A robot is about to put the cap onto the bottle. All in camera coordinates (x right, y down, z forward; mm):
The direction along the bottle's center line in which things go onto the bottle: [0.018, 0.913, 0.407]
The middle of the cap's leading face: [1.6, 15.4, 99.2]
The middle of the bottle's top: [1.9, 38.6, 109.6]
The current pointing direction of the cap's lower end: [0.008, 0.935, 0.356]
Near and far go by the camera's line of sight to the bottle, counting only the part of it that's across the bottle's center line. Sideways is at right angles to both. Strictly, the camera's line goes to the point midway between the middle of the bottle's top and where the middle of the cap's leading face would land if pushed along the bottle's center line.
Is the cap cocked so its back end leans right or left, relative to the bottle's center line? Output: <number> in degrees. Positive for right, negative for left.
1
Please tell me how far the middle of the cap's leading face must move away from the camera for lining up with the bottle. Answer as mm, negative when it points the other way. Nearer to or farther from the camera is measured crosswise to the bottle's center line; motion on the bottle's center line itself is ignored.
0.1
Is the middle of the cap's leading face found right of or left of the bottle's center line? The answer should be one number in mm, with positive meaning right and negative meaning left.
0.1
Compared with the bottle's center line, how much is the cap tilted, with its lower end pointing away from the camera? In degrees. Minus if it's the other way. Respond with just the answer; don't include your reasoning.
-3
